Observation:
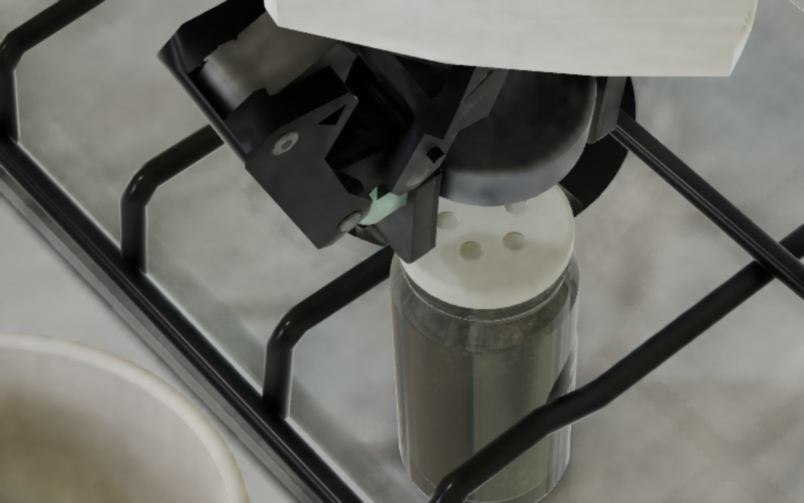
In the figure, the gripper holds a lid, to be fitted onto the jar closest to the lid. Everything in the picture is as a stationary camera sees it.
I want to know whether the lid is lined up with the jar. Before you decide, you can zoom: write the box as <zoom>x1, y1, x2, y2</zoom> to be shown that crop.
<zoom>210, 0, 690, 480</zoom>
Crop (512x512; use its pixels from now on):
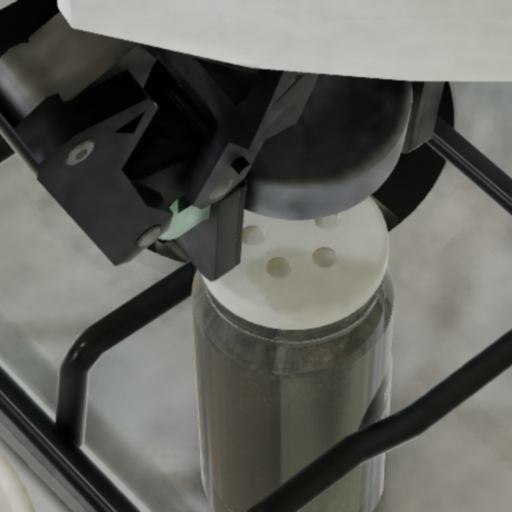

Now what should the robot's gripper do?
Swing the lid's top 4 degrees left and 9 degrees farther from the camera, pivoting on its bottom. Then slide it straight on.

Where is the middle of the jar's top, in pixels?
(292, 236)

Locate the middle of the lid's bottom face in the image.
(292, 122)

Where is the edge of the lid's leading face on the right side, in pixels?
(405, 125)

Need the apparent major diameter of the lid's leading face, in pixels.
225 px

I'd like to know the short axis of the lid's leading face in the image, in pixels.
194 px

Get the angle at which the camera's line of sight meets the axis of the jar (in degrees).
37 degrees

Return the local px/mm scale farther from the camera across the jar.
3.9

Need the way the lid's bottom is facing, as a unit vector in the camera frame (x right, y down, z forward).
[-0.04, 0.45, 0.89]

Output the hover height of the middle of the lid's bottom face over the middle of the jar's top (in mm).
37 mm

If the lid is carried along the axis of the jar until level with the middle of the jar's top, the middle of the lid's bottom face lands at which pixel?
(293, 235)
